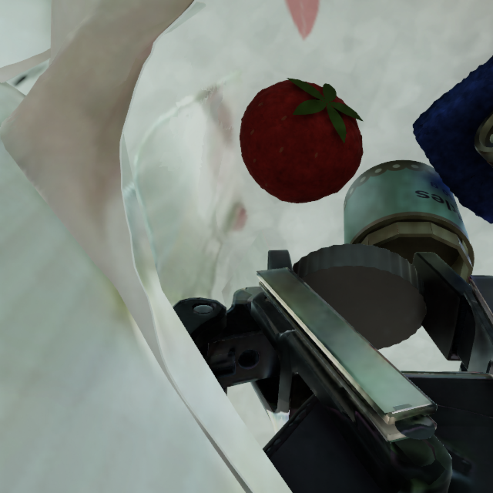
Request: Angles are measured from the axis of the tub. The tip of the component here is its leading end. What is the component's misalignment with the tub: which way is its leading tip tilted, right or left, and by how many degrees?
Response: Right, 2 degrees
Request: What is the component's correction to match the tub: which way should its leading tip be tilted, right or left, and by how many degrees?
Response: Left, 2 degrees
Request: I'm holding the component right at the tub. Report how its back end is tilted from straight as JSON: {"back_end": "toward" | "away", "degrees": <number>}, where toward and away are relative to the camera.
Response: {"back_end": "away", "degrees": 7}
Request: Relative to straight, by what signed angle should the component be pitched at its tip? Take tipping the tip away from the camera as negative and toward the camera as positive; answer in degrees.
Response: -7°
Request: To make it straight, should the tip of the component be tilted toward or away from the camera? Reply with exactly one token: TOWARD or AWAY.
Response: AWAY
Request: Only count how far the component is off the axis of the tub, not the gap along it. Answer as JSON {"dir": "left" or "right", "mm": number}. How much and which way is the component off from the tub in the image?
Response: {"dir": "left", "mm": 20}
